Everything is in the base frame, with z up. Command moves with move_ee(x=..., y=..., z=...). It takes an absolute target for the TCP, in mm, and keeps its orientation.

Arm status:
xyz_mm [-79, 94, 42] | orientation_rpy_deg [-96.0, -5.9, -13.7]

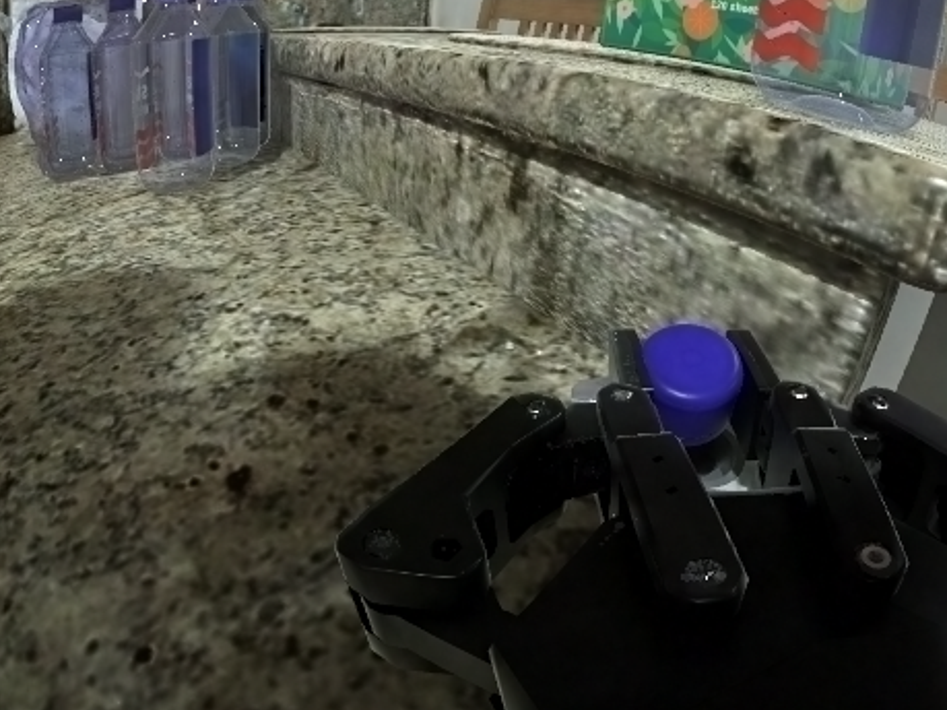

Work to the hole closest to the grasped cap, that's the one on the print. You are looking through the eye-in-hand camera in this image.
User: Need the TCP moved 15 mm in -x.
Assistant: move_ee(x=-94, y=94, z=42)

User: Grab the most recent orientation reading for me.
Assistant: [-96.0, -5.9, -13.7]

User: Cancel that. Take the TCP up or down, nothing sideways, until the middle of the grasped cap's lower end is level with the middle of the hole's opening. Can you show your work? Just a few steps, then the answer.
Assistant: Now at [-79, 94, 42]
Move by [0, 0, -18]
x: -79 + 0 = -79
y: 94 + 0 = 94
z: 42 - 18 = 24
=> move_ee(x=-79, y=94, z=24)
